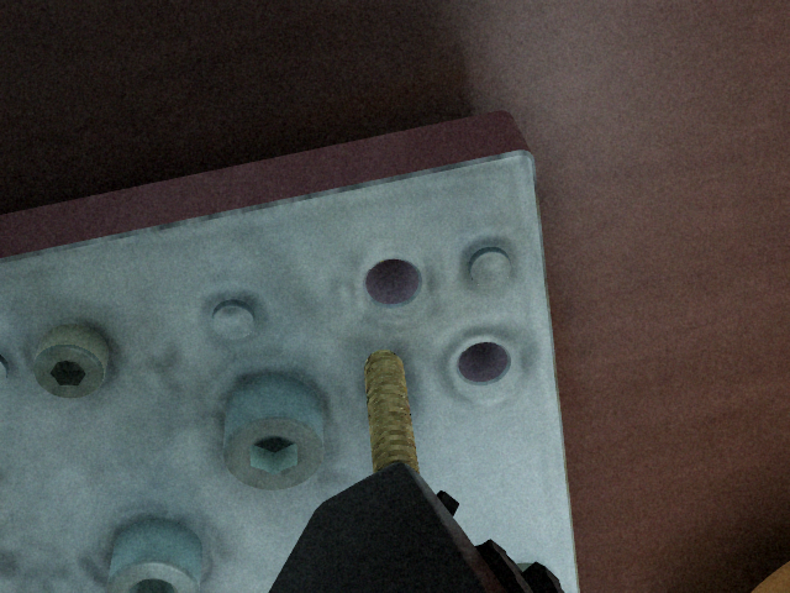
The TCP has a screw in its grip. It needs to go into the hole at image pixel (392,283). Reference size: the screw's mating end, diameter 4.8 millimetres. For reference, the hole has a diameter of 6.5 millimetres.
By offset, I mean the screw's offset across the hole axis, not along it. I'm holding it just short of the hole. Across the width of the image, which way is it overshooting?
To the left.

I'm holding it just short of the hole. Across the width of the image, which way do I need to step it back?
To the right.

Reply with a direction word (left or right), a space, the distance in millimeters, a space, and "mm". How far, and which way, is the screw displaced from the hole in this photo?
left 3 mm

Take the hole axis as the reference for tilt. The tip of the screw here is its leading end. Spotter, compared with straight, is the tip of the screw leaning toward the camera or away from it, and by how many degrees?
Away from the camera, 2°

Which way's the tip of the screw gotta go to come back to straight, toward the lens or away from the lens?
Toward

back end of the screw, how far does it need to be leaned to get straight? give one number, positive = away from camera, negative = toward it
+2°

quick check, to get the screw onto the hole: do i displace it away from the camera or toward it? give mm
toward the camera, 9 mm
